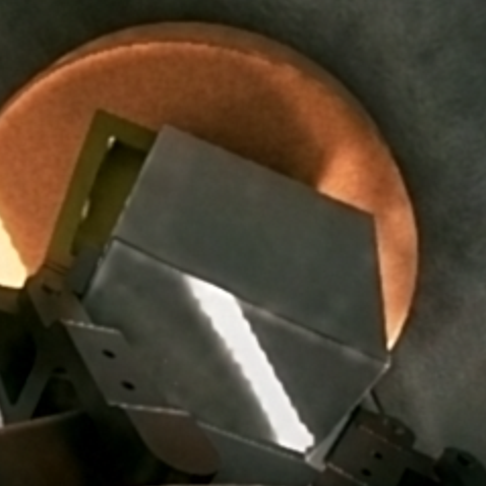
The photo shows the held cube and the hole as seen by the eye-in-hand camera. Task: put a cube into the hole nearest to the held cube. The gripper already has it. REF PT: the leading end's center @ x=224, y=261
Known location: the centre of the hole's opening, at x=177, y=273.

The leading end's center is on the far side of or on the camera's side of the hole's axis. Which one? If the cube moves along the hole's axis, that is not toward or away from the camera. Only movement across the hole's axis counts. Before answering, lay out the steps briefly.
Leading end at x=224, y=261, hole at x=177, y=273
Gap along the axis ≈ 8.7 mm
Pushed straight in, it lands at x=226, y=248
Its miss has a component of 35.0 px towards the camera
Scale that way ≈ 2.61 px/mm
Offset = 35.0 / 2.61 = 13.4 mm
=> Camera's side
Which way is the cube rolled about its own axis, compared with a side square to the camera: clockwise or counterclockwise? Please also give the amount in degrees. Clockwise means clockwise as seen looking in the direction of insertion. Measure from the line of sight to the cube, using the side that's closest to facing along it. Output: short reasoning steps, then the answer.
Across its leading end, its midline runs from x=122, y=217 to x=322, y=301
Square to the camera, that would run from x=116, y=243 to x=332, y=276
So it's rolled about 17° clockwise
=> 17 degrees clockwise
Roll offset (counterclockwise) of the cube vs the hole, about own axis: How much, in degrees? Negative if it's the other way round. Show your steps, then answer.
Across its leading end, its midline runs from x=122, y=217 to x=322, y=301
Matched to the hole, that would run from x=121, y=220 to x=324, y=298
So it's rolled about 2° clockwise
=> -2
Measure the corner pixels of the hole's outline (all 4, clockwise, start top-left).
x=110, y=135, x=326, y=222, x=236, y=388, x=46, y=314
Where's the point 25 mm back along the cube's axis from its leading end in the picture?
x=217, y=305
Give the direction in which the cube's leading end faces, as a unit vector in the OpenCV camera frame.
[0.10, -0.28, 0.95]
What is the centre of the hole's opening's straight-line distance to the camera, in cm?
23.6 cm
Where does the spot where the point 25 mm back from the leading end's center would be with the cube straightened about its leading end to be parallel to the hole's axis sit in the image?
x=217, y=304
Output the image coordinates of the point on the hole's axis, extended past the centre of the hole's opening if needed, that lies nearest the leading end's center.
x=174, y=287
